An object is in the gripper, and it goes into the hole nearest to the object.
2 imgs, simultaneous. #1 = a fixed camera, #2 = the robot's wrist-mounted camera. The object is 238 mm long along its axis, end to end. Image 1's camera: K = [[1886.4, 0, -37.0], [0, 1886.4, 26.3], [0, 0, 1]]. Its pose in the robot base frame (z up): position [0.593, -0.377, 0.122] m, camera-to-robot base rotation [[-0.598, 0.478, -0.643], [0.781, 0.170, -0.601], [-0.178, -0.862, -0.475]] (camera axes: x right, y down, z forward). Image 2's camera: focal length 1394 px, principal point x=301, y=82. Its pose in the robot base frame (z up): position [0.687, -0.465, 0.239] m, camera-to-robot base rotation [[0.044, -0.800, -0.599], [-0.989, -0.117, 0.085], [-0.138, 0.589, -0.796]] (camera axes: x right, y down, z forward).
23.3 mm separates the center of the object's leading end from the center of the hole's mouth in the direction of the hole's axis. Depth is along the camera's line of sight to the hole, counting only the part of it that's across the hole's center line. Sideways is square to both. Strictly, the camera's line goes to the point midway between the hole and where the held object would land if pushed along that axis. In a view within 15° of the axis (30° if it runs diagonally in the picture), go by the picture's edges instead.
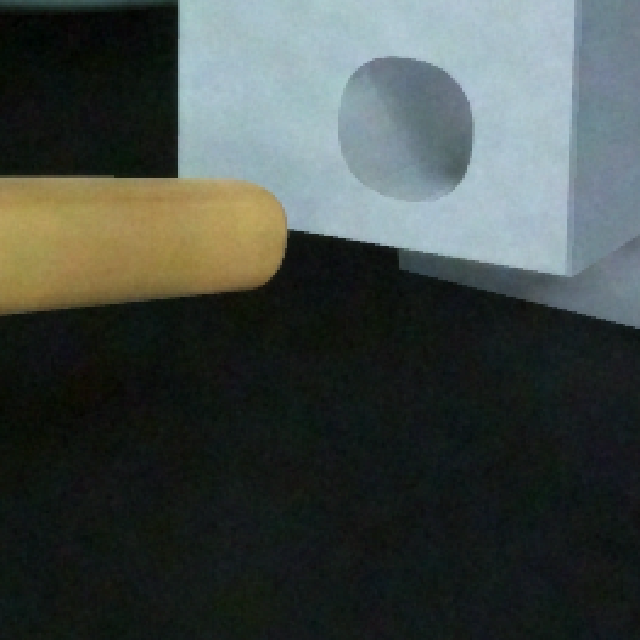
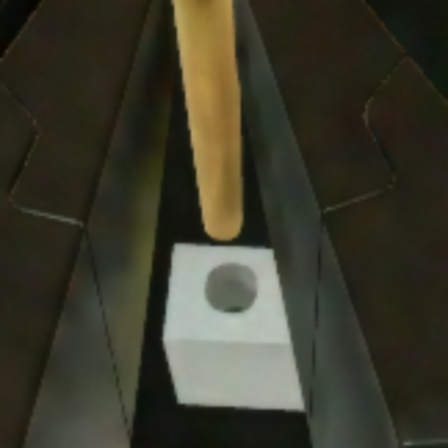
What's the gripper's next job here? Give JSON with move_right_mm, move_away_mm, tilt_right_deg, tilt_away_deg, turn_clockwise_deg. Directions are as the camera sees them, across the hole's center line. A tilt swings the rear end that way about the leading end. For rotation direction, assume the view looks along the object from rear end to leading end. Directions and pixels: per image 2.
{"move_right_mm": 0.0, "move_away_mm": -2.5, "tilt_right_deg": -1, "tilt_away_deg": 11, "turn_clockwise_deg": 0}
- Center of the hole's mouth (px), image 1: x=404, y=129
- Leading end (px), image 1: x=248, y=233
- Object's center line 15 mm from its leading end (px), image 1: x=106, y=240
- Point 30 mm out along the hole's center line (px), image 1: x=184, y=215
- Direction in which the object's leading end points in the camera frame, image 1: [0.65, 0.06, 0.75]
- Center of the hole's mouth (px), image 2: x=231, y=287
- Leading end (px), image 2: x=223, y=223
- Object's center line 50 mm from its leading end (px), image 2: x=216, y=134
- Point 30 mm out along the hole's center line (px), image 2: x=223, y=219
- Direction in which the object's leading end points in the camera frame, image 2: [-0.03, 0.36, 0.93]
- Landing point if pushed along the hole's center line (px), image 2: x=230, y=276
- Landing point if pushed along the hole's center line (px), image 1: x=410, y=163
